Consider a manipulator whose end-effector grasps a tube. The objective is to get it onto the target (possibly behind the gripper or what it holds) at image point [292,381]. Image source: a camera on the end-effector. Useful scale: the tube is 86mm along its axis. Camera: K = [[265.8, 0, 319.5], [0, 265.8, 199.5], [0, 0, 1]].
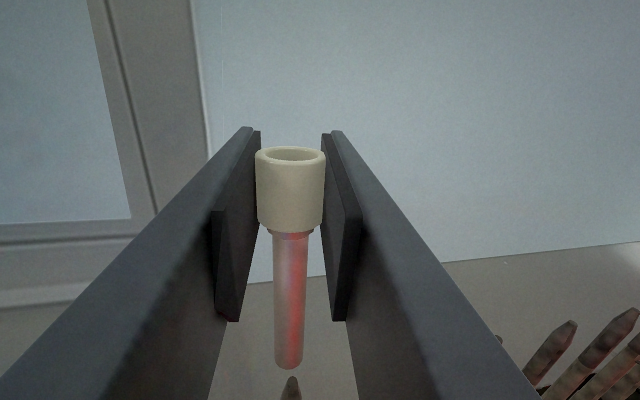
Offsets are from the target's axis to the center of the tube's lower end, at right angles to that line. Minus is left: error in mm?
-2.2 mm
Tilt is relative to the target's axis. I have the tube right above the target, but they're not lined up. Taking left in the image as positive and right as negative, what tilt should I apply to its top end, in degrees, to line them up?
-1.9°
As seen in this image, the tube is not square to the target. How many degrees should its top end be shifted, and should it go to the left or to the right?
1.9 degrees, to the right
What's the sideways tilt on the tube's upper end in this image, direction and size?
Left, 1.9°
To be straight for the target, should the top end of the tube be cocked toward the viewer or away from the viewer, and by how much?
Toward the viewer, 4.9°
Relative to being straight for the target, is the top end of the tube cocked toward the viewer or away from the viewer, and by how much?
Away from the viewer, 4.9°
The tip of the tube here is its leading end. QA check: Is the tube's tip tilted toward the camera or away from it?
The tip is tilted 4.9° toward the camera.
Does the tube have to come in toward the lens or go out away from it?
in
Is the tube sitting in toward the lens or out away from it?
out
